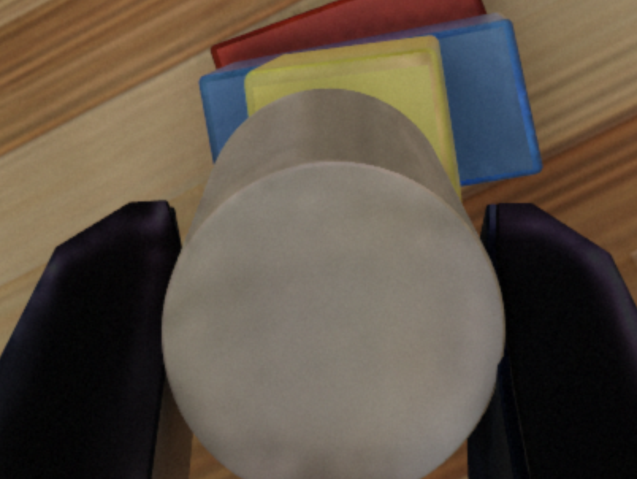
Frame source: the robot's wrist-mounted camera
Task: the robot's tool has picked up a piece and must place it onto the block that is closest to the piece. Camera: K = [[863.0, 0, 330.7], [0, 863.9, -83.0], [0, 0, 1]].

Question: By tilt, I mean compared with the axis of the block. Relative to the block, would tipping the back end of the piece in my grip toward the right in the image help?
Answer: No
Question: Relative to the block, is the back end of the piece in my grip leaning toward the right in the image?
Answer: Yes
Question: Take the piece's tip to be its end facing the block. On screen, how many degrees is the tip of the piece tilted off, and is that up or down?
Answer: 4°, up
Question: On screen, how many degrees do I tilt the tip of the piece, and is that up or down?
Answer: 4°, down
